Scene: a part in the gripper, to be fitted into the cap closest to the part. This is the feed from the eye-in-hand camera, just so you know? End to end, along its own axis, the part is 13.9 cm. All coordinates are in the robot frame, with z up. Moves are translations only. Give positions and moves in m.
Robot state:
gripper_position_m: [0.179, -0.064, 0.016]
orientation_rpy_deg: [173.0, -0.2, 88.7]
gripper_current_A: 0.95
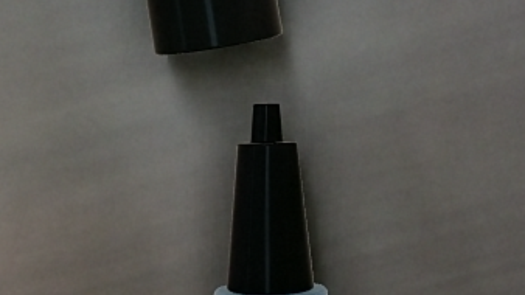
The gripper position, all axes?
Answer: [0.179, -0.064, 0.016]

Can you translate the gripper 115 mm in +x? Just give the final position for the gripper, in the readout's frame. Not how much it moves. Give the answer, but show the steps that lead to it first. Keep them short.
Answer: Now at [0.179, -0.064, 0.016]
Move by [0.115, 0.000, 0.000]
x: 0.179 + 0.115 = 0.294
y: -0.064 + 0.000 = -0.064
z: 0.016 + 0.000 = 0.016
Answer: [0.294, -0.064, 0.016]
